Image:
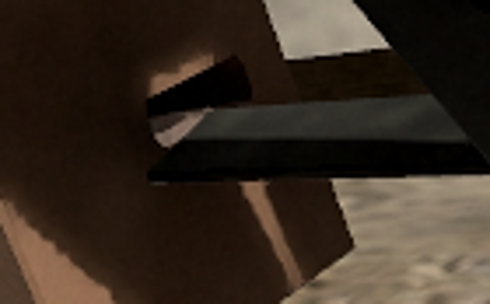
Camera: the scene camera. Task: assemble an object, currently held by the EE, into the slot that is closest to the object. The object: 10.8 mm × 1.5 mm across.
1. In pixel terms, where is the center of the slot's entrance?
(201, 99)

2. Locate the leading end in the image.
(181, 146)

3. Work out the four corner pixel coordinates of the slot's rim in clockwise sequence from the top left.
(141, 102), (238, 52), (255, 97), (160, 150)

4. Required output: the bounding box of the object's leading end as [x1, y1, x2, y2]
[144, 110, 216, 183]

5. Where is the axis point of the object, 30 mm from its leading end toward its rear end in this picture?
(406, 135)

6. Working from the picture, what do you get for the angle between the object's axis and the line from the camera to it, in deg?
39°

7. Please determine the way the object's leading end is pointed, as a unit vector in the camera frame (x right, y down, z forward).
[-0.78, 0.03, 0.63]

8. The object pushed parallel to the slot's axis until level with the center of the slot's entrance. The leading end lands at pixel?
(172, 147)

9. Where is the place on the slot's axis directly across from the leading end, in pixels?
(209, 98)

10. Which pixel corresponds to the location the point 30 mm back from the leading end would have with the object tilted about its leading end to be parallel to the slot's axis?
(414, 108)

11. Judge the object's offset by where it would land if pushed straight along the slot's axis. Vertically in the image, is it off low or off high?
Low

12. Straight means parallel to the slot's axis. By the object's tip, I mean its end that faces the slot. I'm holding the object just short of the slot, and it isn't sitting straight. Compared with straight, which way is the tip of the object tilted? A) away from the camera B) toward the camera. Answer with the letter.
A

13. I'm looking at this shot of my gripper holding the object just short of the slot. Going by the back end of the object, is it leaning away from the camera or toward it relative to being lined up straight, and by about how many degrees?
Toward the camera, 3°

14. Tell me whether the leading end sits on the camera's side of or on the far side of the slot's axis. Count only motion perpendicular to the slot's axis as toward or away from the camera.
Camera's side

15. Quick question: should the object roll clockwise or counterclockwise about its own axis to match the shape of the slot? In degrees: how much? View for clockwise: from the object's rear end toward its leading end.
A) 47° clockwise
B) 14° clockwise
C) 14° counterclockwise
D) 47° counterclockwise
B

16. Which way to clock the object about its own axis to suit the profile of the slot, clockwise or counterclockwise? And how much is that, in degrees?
Clockwise, 14°
